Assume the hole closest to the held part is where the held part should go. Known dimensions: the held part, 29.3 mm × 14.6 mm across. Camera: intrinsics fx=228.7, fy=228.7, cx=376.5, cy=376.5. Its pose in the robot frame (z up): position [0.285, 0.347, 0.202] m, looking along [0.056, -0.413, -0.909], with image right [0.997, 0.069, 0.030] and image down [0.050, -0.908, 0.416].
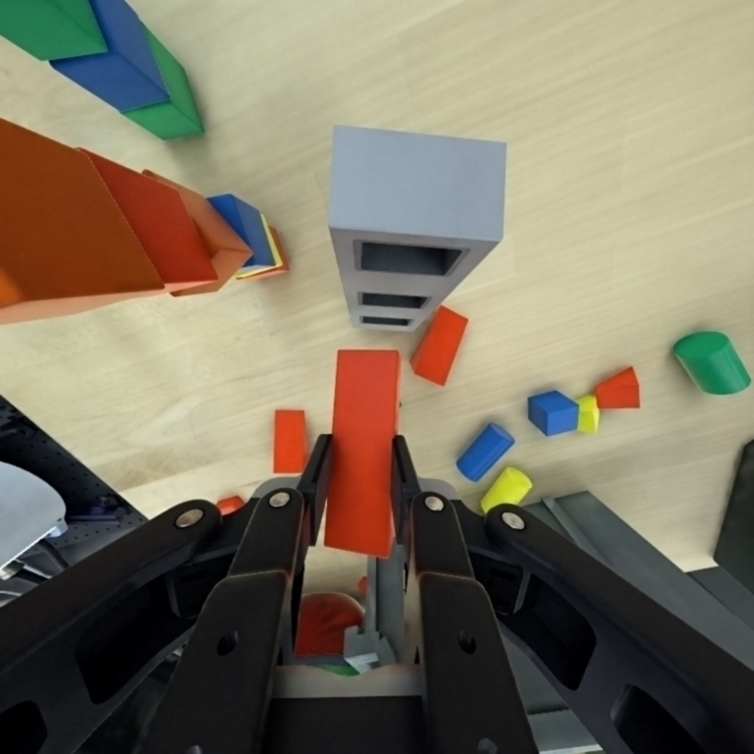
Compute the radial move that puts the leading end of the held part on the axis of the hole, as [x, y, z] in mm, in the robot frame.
[10.3, -1.1, -2.3]

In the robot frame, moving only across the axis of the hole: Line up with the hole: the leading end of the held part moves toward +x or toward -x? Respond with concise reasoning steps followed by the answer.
Move to the right ≈ 10.1 mm, along [1.00, 0.03, 0.06]
Move away from the viewer ≈ 3.2 mm, along [0.07, -0.43, -0.90]
x: 10.1 × 1.0 + 3.2 × 0.07 = 10.3 mm
Final answer: +x

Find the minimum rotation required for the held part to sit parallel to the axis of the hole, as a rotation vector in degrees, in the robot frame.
[4, 0, 0]

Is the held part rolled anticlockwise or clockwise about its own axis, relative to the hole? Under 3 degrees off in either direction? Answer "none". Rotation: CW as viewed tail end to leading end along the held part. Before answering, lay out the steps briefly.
Across its leading end, its midline runs from (342, 352) to (400, 352)
Matched to the hole, that would run from (340, 350) to (399, 354)
So it's rolled about 15° anticlockwise
Final answer: anticlockwise

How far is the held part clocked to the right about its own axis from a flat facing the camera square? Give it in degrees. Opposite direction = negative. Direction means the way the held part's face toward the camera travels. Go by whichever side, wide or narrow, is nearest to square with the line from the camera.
-14

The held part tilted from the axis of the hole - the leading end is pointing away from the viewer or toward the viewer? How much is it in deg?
4 degrees away

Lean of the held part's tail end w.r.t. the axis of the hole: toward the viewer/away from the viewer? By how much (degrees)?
4 degrees toward

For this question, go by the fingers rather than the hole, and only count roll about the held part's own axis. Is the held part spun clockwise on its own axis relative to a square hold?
no

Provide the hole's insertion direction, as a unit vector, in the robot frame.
[0.00, 0.90, -0.43]
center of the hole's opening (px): (393, 301)
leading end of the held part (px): (370, 352)
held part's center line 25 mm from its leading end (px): (367, 403)
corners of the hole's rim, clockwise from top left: (361, 292), (428, 297), (419, 308), (362, 304)
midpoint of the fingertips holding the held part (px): (361, 453)
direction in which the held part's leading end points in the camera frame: [0.05, -0.99, 0.10]

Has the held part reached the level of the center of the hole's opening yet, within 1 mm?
no
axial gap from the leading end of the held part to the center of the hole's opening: 27.2 mm
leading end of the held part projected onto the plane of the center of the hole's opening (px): (373, 298)
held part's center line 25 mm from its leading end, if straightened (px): (367, 403)
